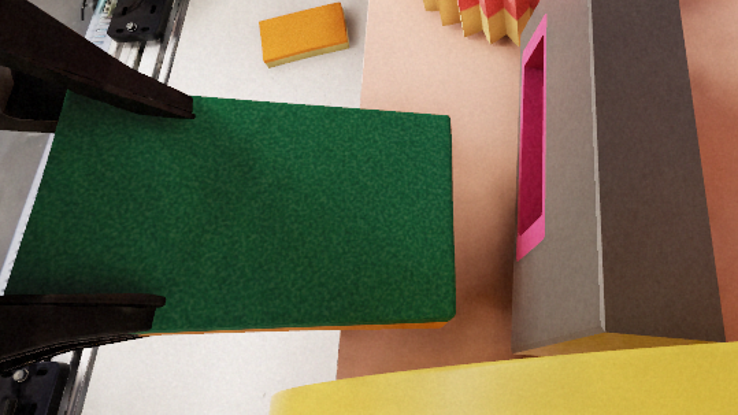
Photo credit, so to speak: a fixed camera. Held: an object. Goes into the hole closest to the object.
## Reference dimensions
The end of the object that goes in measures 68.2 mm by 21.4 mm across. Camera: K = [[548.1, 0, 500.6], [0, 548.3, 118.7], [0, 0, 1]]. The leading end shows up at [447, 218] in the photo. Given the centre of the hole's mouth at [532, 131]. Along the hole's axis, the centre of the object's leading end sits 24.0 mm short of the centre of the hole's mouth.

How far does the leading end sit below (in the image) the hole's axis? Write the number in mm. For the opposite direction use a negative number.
33.7

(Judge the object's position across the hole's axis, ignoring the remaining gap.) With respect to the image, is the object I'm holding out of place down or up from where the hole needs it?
down

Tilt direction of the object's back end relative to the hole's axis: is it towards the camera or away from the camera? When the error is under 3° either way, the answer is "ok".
Towards

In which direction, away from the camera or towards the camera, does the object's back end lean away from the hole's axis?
Towards

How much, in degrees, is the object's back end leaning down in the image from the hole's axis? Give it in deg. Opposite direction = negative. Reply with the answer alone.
6

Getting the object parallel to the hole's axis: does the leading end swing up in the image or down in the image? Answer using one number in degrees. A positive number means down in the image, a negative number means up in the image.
6

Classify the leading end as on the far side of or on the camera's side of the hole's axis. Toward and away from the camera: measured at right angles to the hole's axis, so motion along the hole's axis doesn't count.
Far side

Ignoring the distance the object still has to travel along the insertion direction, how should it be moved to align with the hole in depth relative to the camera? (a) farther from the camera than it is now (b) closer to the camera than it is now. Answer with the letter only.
b
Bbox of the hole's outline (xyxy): [519, 33, 543, 236]
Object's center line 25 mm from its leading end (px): [372, 216]
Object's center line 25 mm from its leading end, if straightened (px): [373, 208]
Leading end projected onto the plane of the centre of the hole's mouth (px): [514, 227]
